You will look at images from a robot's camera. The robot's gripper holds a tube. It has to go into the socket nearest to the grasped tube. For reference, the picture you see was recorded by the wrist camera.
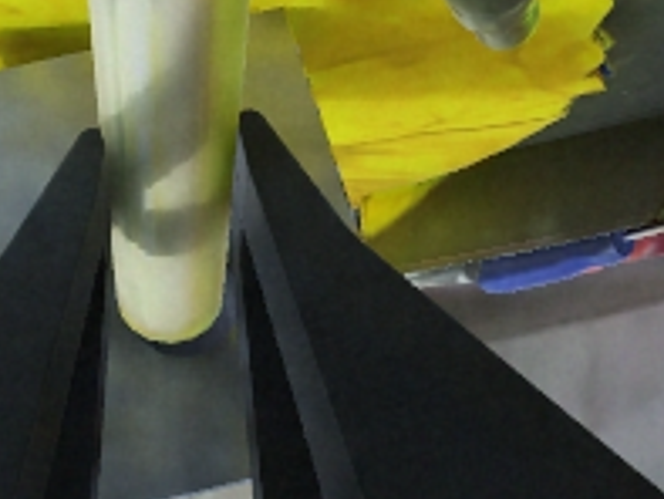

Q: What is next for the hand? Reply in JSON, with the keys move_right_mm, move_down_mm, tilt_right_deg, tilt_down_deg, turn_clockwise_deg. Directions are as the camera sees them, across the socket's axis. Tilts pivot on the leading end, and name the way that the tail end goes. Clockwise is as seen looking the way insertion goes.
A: {"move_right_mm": 2.1, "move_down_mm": 0.1, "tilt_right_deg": -1, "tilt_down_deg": 18, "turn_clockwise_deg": 0}
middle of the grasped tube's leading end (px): (170, 297)
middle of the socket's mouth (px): (183, 301)
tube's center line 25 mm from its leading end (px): (170, 216)
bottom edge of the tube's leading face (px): (170, 344)
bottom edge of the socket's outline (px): (183, 357)
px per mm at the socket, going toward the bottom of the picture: 5.7
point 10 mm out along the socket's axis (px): (182, 291)
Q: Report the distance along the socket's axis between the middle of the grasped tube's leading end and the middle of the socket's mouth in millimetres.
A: Hard to tell when looking along the axis: roughly 0 to 8 mm. A side view would settle it.
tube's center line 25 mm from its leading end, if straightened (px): (167, 267)
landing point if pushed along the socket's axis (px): (170, 301)
